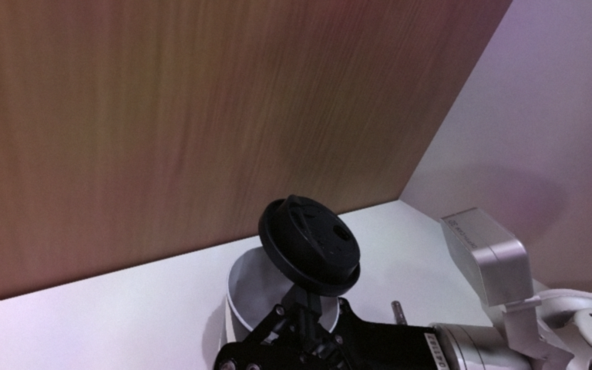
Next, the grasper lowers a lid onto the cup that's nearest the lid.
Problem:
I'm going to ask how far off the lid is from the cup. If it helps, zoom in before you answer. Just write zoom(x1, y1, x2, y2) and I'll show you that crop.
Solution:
zoom(140, 100, 410, 370)
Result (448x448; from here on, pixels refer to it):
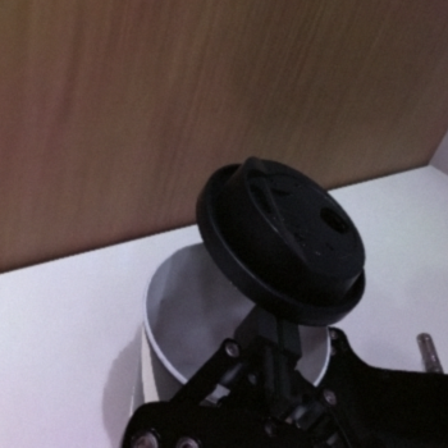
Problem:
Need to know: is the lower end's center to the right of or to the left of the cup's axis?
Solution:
Right
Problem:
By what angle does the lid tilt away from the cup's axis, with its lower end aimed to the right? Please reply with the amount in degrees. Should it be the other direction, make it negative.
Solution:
-12
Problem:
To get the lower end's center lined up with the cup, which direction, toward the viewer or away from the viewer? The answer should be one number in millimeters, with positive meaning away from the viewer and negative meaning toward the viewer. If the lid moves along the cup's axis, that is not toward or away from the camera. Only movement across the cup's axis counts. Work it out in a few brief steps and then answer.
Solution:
Lower end at (278, 238), cup at (241, 307)
Gap along the axis ≈ 26.5 mm
Pushed straight on, it lands at (260, 278)
Its miss has a component of 34.3 px away from the viewer
Scale that way ≈ 1.47 px/mm
Offset = 34.3 / 1.47 = 23.3 mm
Answer: -23.3
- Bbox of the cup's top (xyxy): [143, 240, 330, 409]
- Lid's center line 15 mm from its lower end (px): (295, 217)
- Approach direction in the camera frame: [-0.33, 0.87, 0.37]
